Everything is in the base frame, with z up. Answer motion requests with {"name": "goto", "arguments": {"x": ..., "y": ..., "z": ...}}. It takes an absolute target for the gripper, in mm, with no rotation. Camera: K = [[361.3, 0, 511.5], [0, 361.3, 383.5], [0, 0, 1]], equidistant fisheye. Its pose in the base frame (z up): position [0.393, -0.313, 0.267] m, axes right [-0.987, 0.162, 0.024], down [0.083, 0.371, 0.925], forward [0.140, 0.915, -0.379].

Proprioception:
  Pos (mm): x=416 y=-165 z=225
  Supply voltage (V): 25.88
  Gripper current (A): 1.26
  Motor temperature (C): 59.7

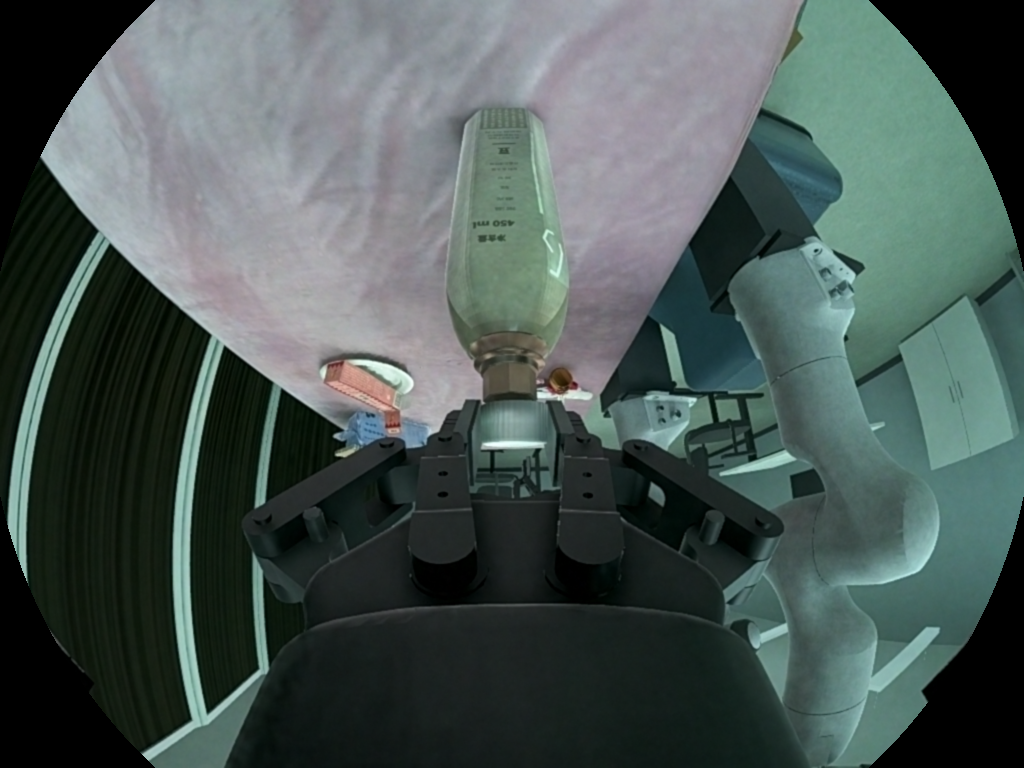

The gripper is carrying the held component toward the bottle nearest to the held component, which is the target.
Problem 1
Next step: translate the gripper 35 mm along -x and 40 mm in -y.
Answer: {"name": "goto", "arguments": {"x": 381, "y": -205, "z": 225}}
